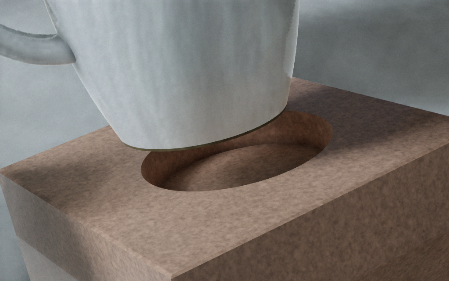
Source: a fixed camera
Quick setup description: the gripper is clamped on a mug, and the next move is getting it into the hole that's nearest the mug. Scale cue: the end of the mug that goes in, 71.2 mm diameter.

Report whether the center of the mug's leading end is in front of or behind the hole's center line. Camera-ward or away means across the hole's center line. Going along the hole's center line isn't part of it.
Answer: In front

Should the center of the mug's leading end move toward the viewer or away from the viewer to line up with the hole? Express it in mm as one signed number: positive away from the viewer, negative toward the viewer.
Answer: 3

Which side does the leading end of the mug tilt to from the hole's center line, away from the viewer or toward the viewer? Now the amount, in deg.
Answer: Toward, 1°

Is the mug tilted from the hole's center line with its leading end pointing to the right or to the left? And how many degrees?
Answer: 0°

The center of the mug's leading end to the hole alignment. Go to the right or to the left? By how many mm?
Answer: Right, 9 mm

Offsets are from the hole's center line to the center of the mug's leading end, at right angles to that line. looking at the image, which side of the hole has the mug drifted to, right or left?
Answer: left
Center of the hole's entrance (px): [235, 148]
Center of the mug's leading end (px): [203, 119]
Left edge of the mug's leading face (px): [120, 138]
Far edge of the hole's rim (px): [227, 116]
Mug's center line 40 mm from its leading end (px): [179, 12]
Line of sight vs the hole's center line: 69°
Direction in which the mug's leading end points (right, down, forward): [0.21, 0.92, 0.33]
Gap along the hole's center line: 15 mm
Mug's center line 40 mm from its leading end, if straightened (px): [178, 12]
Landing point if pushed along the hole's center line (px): [212, 156]
